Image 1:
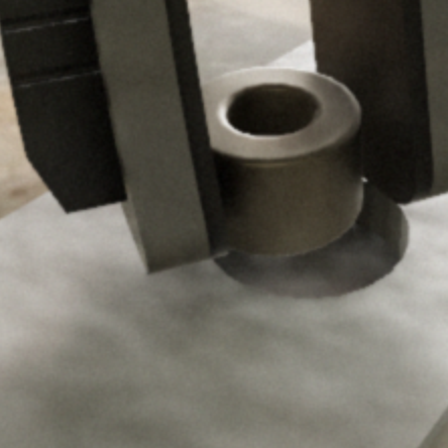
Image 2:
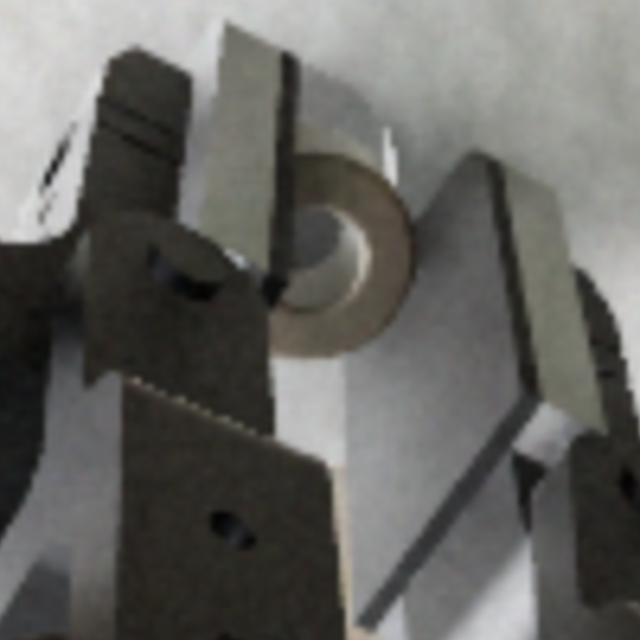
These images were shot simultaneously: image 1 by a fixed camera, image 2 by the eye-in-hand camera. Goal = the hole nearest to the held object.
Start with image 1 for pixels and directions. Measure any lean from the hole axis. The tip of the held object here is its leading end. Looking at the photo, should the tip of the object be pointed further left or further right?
It should be pointed further left.
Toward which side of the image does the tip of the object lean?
Right
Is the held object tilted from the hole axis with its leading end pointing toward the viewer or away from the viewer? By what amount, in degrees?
Away, 1 degree
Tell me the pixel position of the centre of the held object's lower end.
(275, 201)
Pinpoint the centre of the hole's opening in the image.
(306, 227)
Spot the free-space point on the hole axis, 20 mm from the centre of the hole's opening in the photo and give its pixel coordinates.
(305, 47)
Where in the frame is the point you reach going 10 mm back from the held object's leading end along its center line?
(270, 115)
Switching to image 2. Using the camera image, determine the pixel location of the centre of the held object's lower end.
(293, 223)
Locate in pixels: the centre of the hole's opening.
(272, 184)
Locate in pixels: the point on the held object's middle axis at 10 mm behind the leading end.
(309, 257)
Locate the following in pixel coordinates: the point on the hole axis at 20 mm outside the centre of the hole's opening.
(293, 251)
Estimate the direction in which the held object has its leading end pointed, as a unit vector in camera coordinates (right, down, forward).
[-0.12, -0.30, 0.95]
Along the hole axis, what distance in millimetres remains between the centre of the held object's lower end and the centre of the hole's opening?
3 mm
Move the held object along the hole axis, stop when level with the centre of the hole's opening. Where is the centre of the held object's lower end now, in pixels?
(290, 214)
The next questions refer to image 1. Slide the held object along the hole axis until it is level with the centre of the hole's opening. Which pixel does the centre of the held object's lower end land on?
(276, 224)
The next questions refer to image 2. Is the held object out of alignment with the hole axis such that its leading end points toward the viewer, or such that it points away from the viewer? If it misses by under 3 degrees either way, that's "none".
none
